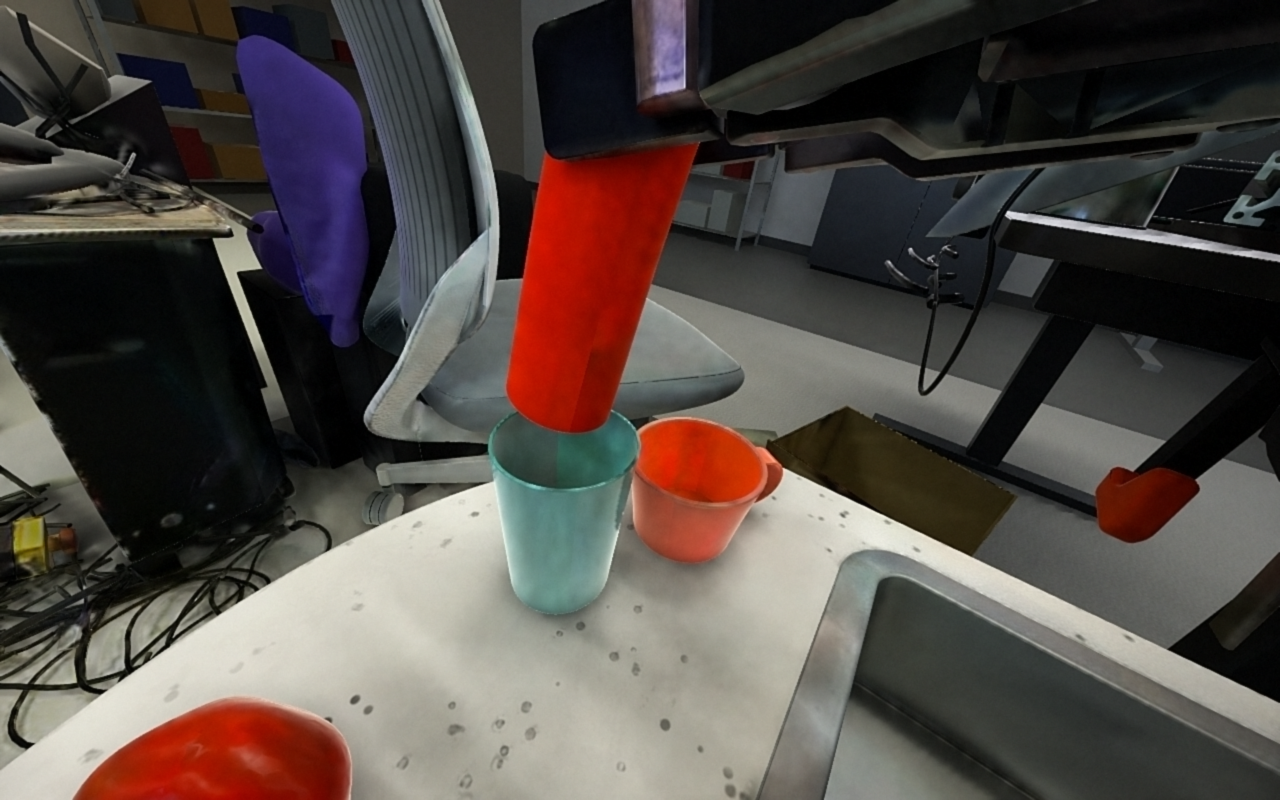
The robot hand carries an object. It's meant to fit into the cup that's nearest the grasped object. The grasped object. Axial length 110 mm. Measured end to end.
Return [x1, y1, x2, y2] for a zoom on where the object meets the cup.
[280, 90, 870, 680]
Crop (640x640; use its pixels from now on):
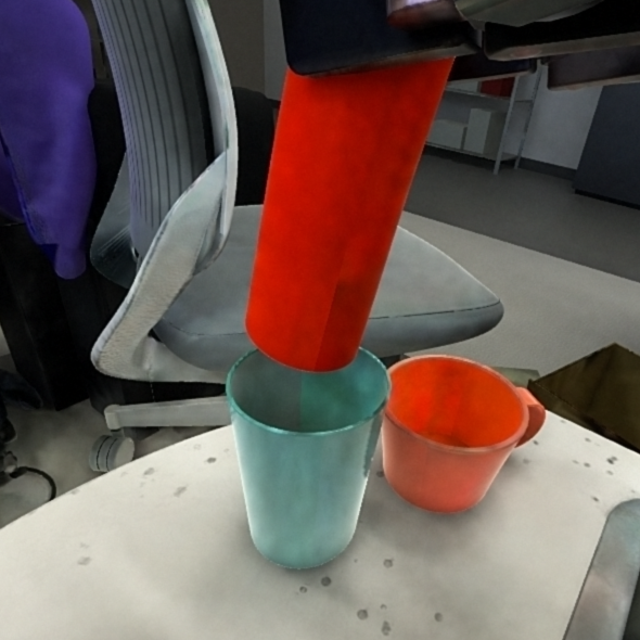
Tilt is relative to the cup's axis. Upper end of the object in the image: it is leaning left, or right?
right
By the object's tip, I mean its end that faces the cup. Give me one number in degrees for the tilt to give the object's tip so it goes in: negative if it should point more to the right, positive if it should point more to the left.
-15°
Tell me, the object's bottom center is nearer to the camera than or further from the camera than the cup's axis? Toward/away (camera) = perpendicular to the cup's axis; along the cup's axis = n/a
further
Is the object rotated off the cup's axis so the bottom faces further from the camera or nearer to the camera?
further
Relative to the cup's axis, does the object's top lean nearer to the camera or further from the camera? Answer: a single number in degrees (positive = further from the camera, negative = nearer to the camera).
-3
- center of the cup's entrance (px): (311,378)
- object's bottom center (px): (302,336)
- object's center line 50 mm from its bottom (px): (358,175)
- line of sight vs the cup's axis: 53°
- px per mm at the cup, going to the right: 3.4
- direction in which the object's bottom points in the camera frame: [-0.37, 0.79, 0.50]
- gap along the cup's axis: 9.9 mm
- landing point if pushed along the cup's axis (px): (301,363)
